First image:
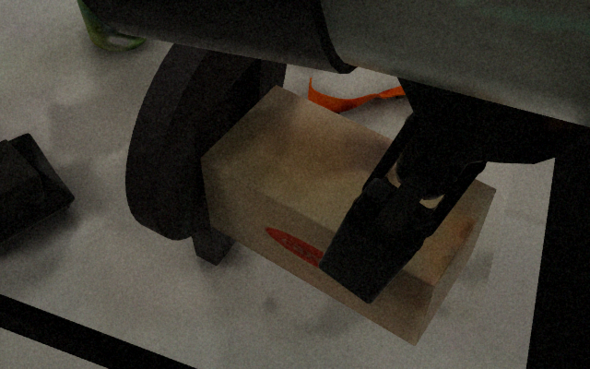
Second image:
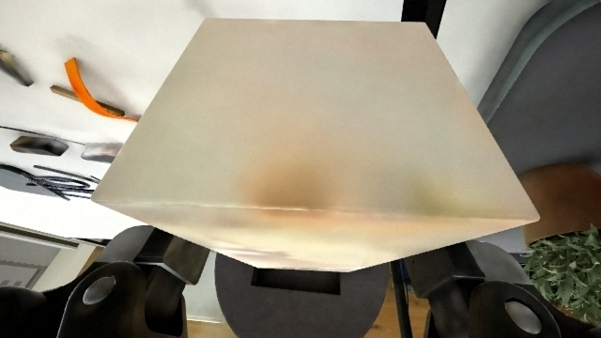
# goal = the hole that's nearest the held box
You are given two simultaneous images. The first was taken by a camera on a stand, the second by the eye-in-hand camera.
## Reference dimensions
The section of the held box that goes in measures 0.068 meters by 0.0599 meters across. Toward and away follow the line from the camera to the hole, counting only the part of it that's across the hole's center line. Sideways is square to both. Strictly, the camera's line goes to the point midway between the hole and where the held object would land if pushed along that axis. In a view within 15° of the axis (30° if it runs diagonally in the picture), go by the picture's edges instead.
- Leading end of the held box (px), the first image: (242, 155)
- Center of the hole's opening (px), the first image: (229, 127)
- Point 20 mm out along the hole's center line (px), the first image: (259, 141)
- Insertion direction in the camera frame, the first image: [-0.88, -0.41, 0.24]
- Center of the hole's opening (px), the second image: (298, 247)
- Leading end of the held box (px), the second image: (304, 229)
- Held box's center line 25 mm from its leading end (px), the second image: (304, 220)
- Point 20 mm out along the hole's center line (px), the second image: (295, 241)
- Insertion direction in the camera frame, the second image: [0.11, 0.57, 0.82]
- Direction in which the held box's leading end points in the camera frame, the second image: [0.00, 0.51, 0.86]
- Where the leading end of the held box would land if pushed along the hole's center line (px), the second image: (305, 233)
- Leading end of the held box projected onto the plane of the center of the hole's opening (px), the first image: (224, 147)

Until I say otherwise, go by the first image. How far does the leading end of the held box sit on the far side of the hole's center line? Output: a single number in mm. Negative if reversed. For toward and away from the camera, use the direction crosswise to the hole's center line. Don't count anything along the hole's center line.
6.3

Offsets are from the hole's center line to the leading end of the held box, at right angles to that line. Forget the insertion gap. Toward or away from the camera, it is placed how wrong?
Too far away from the camera

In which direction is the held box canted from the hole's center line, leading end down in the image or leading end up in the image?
Up

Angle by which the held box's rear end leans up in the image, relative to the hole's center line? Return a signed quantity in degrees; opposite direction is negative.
-3

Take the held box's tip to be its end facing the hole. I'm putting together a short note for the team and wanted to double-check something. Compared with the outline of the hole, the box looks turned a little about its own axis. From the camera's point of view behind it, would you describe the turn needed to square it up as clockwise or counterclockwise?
Clockwise

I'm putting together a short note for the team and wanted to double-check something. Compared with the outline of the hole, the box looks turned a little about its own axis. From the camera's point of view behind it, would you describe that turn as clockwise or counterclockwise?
Counterclockwise

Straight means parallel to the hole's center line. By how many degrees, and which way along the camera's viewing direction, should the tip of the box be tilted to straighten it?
7° toward the camera

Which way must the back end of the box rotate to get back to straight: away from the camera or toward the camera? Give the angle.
Away from the camera, 7°
